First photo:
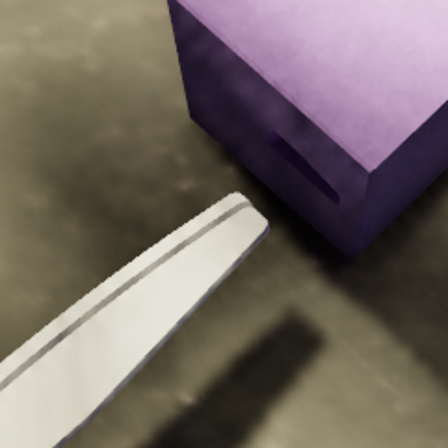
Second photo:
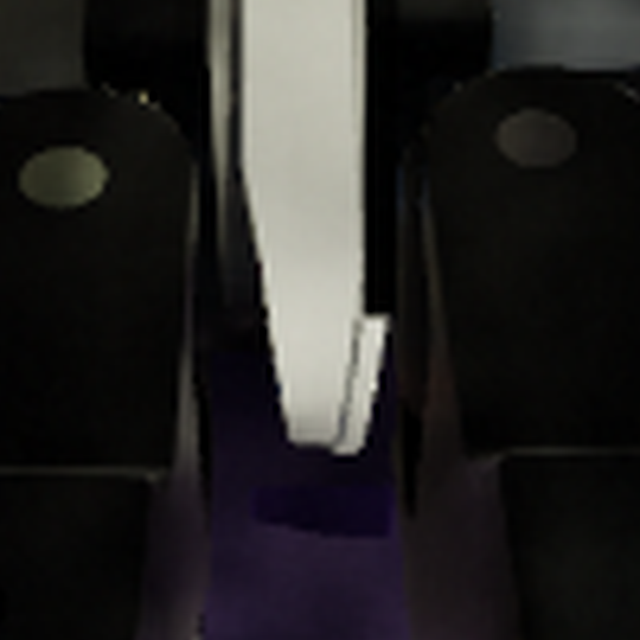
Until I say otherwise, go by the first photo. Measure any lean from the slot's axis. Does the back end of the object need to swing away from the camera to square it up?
Yes

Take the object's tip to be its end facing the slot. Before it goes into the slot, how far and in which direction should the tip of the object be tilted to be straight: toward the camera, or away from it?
3° toward the camera

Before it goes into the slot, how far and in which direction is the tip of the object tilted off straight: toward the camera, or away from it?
3° away from the camera

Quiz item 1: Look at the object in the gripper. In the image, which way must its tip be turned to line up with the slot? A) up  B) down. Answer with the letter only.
A

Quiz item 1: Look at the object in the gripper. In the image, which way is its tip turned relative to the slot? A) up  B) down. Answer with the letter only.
B
